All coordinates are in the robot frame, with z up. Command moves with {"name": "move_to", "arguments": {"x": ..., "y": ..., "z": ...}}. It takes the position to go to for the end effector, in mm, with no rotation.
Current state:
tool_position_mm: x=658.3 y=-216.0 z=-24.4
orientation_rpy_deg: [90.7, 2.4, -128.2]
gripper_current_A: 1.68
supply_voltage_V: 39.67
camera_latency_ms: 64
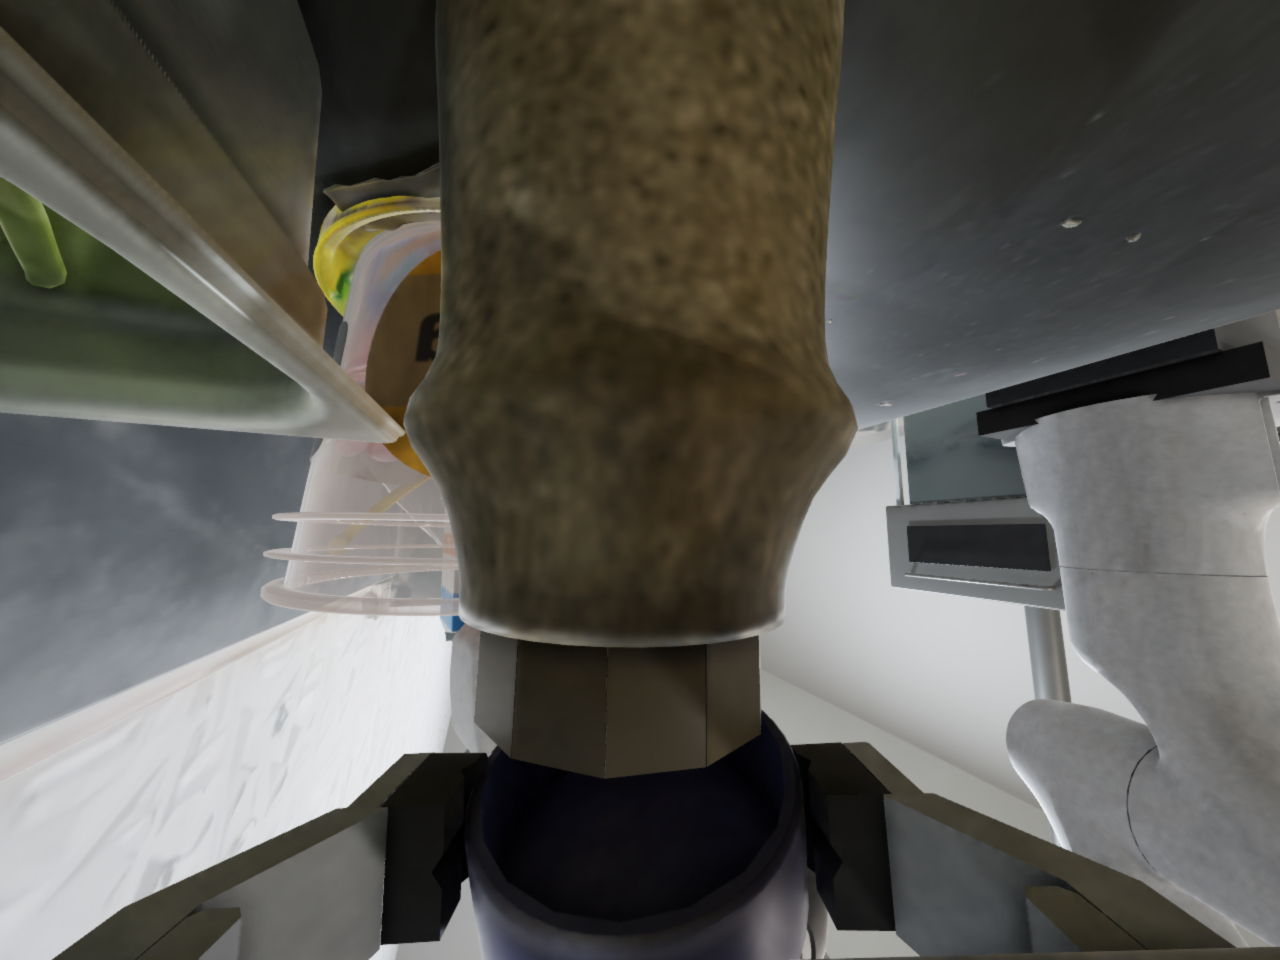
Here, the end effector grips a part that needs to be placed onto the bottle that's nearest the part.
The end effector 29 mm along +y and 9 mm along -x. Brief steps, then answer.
Now at x=658.3 y=-216.0 z=-24.4
Move by x=-9.0 y=29.0 z=0.0
x: 658.3 - 9.0 = 649.3
y: -216.0 + 29.0 = -187.0
z: -24.4 + 0.0 = -24.4
Answer: {"name": "move_to", "arguments": {"x": 649.3, "y": -187.0, "z": -24.4}}
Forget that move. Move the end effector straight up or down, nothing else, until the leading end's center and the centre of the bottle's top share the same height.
{"name": "move_to", "arguments": {"x": 658.3, "y": -216.0, "z": -34.4}}
